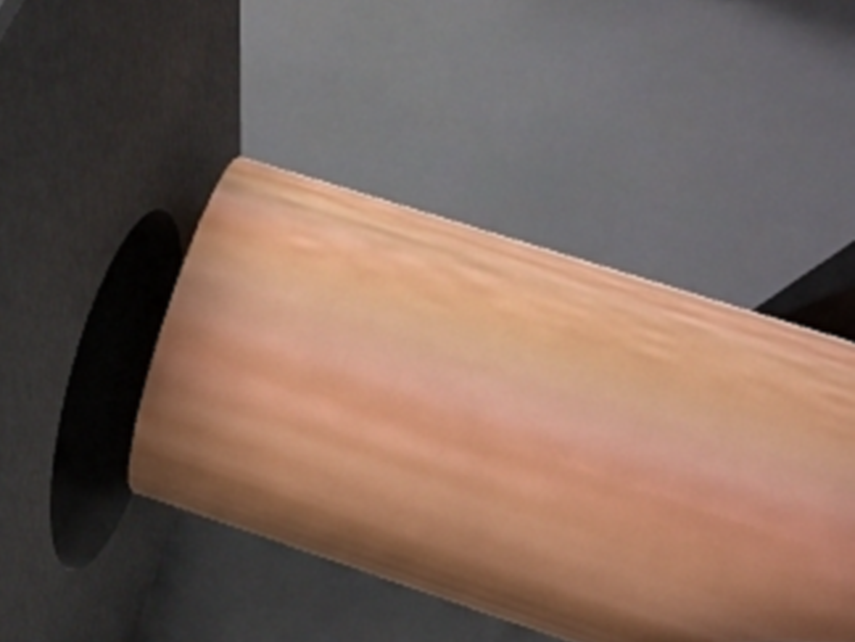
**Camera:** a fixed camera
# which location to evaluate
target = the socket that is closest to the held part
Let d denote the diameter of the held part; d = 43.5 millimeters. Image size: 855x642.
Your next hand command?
Tilt the held part's rear end 4° toward the top of the picture and 6° toward the viewer, pivoting on its leading end. Move the held part 9.7 mm toward the bottom of the picture and 6.3 mm toward the viewer. Then slide it straight in.
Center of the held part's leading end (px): (187, 326)
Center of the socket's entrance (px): (124, 391)
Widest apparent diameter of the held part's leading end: 351 px
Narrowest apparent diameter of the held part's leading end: 43 px
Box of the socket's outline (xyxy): [50, 209, 182, 570]
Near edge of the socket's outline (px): (66, 386)
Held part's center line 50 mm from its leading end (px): (579, 453)
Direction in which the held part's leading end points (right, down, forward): [-0.94, -0.31, 0.11]
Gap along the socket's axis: 4.2 mm
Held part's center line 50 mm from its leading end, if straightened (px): (597, 424)
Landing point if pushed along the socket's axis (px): (155, 318)
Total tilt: 7°
